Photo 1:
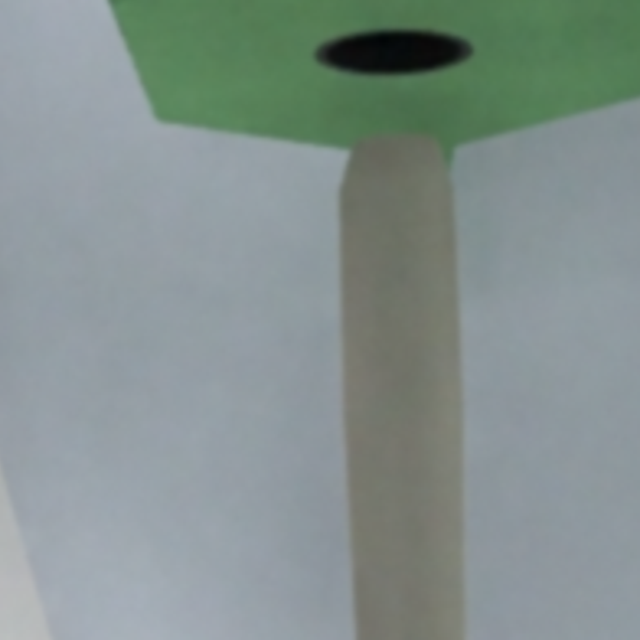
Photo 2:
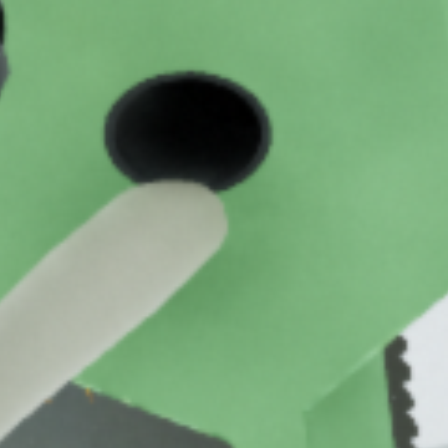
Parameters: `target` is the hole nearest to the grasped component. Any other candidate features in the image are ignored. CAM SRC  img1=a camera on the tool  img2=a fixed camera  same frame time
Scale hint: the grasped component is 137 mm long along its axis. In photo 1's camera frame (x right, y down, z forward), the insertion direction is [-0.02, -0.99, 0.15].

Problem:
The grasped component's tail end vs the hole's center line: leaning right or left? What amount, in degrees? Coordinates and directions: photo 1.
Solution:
right, 0.3 deg

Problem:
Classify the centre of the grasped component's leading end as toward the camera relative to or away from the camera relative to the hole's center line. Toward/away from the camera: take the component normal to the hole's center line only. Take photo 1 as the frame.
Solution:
away
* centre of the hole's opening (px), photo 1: (393, 53)
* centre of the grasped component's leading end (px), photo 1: (394, 134)
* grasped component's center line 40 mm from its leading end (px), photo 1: (407, 526)
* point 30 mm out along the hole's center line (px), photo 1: (401, 350)
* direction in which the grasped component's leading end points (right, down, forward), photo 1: [-0.02, -0.99, 0.16]
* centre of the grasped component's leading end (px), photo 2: (180, 211)
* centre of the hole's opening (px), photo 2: (187, 134)
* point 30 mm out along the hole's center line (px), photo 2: (104, 211)
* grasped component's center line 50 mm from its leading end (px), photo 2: (38, 341)
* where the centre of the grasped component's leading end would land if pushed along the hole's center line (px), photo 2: (196, 196)
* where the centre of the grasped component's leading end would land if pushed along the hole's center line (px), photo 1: (393, 75)

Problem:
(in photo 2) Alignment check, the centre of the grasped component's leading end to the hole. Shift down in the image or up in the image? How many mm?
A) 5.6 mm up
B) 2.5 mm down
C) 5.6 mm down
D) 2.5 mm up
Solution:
A

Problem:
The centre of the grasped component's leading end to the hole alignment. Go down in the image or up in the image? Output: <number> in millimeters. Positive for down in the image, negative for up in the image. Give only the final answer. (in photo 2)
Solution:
-5.6
